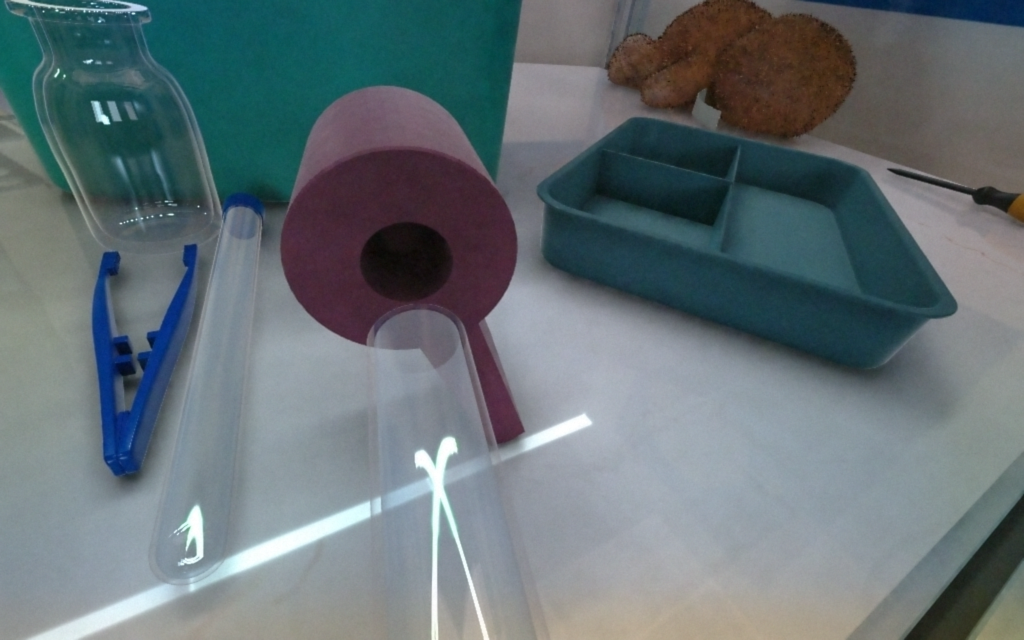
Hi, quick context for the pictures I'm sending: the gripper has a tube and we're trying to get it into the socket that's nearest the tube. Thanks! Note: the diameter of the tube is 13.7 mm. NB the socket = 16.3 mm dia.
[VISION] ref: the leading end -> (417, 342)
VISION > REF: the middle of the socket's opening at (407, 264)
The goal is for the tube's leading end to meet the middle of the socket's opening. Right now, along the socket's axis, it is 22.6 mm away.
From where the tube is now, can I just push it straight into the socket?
Yes. It's lined up and straight, so push it straight in.
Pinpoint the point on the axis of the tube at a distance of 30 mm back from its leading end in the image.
(449, 555)
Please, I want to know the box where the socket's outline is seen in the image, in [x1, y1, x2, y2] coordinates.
[359, 222, 452, 301]
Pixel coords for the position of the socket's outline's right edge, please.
(453, 258)
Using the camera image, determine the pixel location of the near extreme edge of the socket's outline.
(401, 222)
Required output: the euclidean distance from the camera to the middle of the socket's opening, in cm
8.4 cm
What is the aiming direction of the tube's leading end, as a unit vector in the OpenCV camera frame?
[-0.25, -0.61, 0.75]
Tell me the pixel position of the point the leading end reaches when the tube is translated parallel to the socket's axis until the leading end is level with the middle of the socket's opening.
(405, 261)
